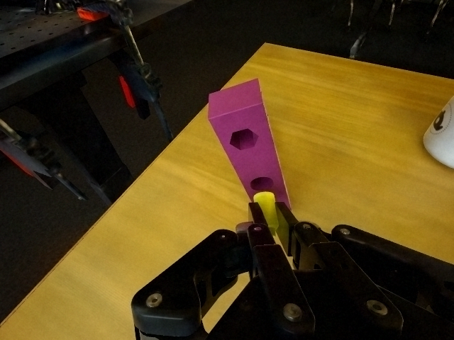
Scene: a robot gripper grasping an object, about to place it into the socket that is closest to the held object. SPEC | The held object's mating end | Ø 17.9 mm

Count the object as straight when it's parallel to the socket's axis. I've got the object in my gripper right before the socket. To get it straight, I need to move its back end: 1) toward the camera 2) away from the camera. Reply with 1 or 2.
1
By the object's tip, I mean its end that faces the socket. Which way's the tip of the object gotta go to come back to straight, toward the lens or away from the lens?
Away
